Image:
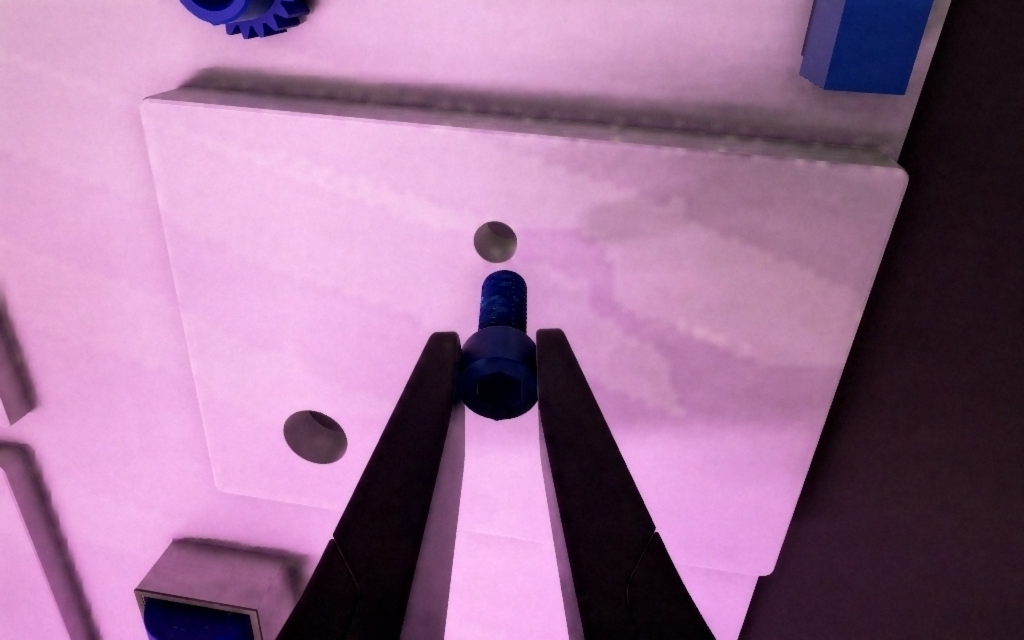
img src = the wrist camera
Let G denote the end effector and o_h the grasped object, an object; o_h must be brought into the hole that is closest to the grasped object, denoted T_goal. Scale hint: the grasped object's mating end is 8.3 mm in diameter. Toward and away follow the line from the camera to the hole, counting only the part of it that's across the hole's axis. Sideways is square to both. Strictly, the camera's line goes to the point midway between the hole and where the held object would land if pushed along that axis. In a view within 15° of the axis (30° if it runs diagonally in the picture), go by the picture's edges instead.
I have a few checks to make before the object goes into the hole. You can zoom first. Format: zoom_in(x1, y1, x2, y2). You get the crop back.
zoom_in(440, 210, 670, 440)
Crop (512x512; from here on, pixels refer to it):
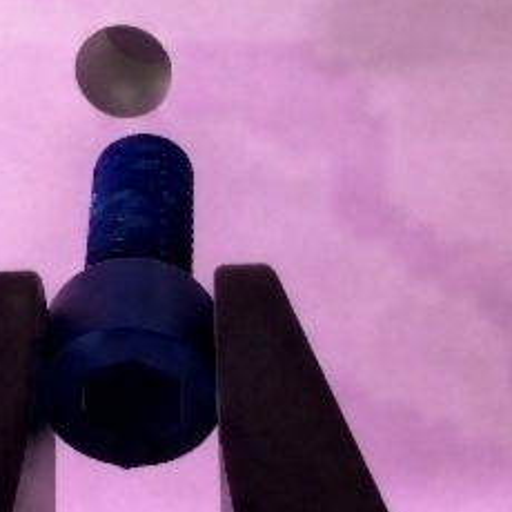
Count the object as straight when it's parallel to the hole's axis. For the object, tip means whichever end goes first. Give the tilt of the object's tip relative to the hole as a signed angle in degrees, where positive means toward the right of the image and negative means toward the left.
-9.0°
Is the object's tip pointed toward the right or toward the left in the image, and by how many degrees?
Toward the left, 9.0°
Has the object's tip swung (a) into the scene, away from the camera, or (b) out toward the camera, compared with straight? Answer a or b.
b
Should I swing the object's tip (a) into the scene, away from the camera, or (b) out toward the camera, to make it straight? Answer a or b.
a
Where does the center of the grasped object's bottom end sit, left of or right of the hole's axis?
Right
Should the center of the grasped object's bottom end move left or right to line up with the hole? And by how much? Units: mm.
Left, 5 mm
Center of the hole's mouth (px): [123, 72]
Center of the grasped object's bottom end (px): [143, 172]
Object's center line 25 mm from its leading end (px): [129, 367]
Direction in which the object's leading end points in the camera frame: [0.03, -0.58, 0.81]
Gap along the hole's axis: 17 mm
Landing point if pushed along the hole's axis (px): [172, 95]
